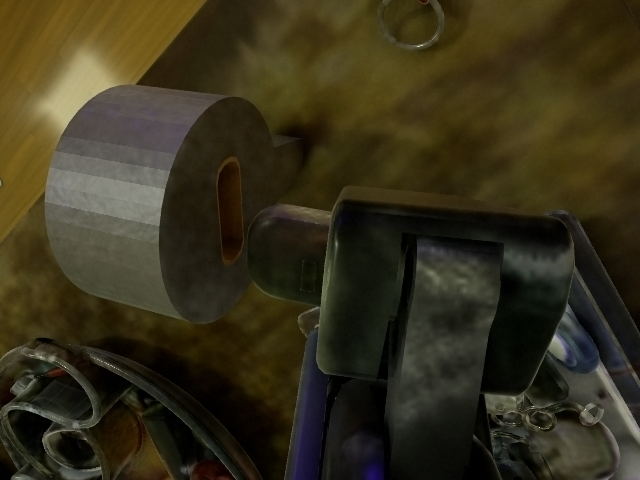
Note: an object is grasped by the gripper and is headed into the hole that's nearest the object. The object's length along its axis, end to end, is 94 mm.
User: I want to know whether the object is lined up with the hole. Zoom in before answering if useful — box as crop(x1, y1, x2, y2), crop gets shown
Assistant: crop(140, 70, 400, 330)
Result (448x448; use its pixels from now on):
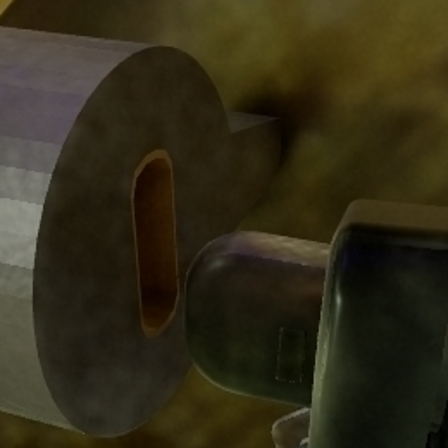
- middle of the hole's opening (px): x=156, y=247
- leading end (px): x=186, y=304
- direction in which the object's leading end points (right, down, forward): [-0.97, -0.18, 0.14]
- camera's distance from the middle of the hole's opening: 18.2 cm
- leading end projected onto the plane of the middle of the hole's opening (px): x=140, y=294
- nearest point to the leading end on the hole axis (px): x=202, y=256

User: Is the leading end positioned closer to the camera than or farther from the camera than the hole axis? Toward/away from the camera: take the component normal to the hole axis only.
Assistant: closer

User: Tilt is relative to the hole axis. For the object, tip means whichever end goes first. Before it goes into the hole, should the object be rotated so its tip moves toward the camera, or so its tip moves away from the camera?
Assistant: It should be rotated so its tip moves away from the camera.

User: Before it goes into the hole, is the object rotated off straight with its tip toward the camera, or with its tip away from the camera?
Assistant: It's rotated with its tip toward the camera.

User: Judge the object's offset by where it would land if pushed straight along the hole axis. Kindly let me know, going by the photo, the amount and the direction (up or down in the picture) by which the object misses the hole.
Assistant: Down, 11 mm

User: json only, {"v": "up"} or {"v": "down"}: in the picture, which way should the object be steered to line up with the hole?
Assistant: {"v": "up"}
